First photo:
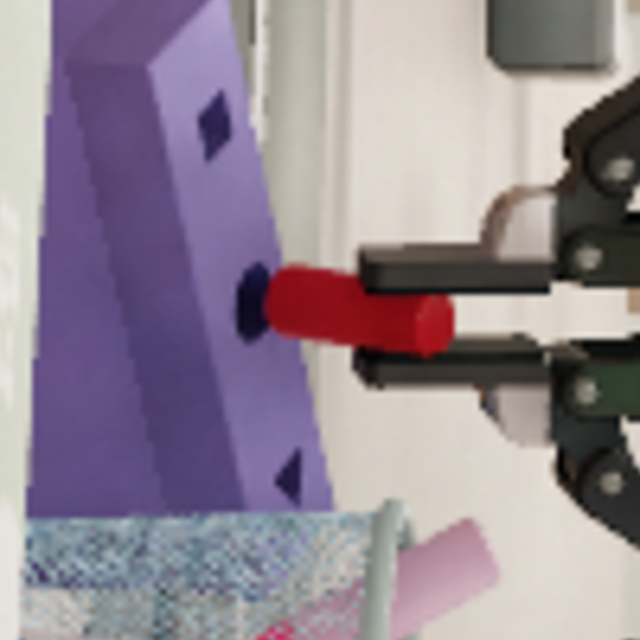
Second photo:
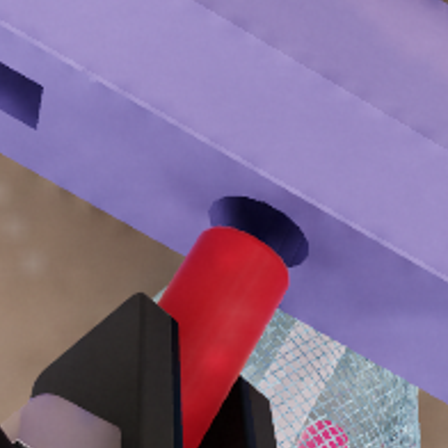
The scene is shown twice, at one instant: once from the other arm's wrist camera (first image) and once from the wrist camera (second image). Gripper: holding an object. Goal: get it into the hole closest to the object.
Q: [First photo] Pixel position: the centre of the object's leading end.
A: (282, 299)
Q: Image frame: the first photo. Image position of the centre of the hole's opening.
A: (254, 303)
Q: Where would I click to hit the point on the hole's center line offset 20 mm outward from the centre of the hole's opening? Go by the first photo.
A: (337, 313)
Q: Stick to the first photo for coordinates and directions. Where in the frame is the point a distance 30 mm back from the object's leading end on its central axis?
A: (399, 317)
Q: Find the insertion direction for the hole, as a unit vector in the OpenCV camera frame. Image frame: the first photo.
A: [-0.90, 0.00, 0.44]
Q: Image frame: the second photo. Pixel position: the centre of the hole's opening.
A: (258, 233)
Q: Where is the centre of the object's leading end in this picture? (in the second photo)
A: (247, 254)
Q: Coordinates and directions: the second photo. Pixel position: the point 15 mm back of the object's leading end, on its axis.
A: (198, 338)
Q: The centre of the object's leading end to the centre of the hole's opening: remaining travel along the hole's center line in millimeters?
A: 5.6 mm
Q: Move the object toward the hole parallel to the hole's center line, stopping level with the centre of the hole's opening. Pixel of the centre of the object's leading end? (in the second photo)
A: (262, 225)
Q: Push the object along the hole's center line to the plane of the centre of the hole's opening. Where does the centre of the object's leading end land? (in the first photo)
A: (259, 296)
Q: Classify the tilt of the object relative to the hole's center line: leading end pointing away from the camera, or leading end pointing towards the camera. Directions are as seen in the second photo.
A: towards
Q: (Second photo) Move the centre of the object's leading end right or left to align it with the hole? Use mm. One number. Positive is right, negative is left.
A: -0.1
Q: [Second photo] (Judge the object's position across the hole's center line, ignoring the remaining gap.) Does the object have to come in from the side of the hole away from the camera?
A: No
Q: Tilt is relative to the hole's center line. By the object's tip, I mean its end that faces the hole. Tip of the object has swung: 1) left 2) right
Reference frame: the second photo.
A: 2
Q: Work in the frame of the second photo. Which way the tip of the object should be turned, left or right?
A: It should be turned to the left.
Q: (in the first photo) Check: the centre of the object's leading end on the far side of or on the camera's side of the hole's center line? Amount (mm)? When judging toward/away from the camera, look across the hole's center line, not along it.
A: far side, 1.9 mm
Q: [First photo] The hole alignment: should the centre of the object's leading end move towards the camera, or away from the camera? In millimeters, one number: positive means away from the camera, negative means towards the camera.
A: -1.9
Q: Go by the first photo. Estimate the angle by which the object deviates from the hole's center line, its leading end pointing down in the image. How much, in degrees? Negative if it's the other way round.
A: -1
